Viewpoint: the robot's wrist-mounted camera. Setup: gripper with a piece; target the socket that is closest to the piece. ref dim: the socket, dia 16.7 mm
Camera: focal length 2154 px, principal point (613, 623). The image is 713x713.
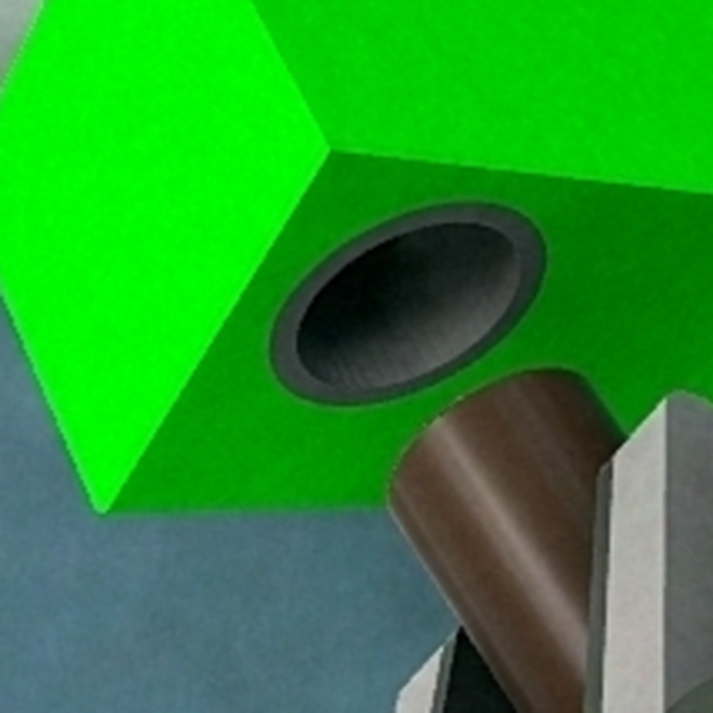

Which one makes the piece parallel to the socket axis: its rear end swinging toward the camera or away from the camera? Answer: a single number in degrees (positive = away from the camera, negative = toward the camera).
0.5
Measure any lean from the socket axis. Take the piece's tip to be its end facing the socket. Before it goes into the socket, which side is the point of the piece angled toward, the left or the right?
It's angled toward the left.
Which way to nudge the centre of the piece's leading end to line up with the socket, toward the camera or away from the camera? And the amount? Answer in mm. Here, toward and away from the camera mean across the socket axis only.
Away, 1.0 mm
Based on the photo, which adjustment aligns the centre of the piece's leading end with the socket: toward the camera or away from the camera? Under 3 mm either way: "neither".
neither
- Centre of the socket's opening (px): (410, 308)
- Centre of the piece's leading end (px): (491, 448)
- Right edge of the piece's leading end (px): (593, 385)
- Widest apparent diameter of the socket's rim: 244 px
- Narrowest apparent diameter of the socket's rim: 136 px
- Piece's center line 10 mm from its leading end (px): (566, 563)
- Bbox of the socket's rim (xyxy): [296, 222, 521, 388]
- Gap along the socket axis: 13.2 mm
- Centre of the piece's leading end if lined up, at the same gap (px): (489, 457)
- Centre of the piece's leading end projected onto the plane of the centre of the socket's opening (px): (411, 299)
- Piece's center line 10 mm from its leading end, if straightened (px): (556, 569)
